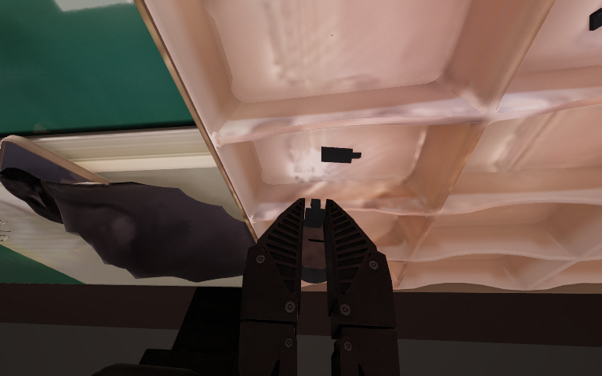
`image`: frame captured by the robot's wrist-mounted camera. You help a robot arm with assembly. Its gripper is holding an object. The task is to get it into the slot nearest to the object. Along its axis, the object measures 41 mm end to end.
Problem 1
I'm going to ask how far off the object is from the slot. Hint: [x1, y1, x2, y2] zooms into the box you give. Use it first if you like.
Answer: [250, 160, 350, 260]
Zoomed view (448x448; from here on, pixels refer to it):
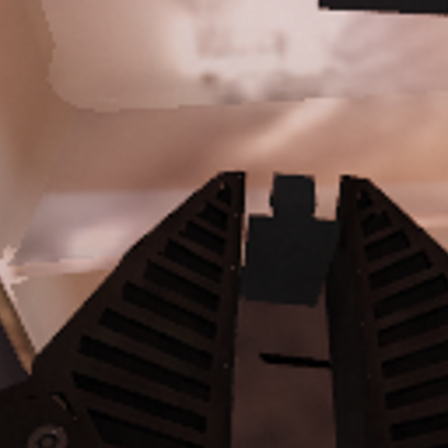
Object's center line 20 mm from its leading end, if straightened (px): x=287, y=233
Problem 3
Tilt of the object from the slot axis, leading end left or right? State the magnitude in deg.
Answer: 1 degree left
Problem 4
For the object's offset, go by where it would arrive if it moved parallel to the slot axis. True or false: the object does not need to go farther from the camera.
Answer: False
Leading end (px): x=277, y=303
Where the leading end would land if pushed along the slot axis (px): x=268, y=374
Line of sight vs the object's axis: 25 degrees
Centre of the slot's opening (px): x=295, y=361
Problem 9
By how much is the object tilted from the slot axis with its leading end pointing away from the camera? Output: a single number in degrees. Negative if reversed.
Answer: 10
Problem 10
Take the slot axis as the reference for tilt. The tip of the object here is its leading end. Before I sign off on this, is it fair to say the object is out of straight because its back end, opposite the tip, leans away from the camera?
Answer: No
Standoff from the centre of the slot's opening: 24 mm
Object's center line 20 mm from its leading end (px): x=287, y=251
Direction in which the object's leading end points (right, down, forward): [-0.03, 0.59, 0.81]
